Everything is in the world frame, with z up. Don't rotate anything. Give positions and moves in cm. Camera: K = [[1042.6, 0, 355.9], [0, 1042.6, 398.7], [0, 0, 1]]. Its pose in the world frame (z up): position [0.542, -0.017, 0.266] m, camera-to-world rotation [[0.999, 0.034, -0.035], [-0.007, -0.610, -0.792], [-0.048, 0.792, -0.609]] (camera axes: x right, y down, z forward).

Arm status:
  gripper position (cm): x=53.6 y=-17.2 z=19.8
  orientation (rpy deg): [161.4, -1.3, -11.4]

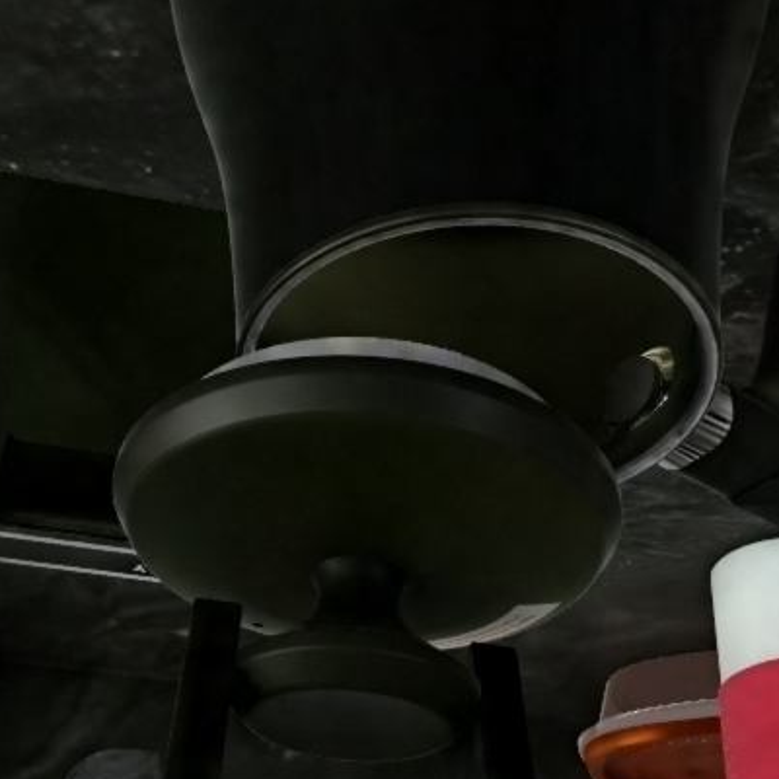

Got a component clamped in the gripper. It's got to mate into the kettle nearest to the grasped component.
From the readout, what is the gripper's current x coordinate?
53.6 cm
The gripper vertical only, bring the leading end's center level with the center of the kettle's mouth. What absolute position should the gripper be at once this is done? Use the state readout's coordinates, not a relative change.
x=53.6 y=-17.2 z=18.7
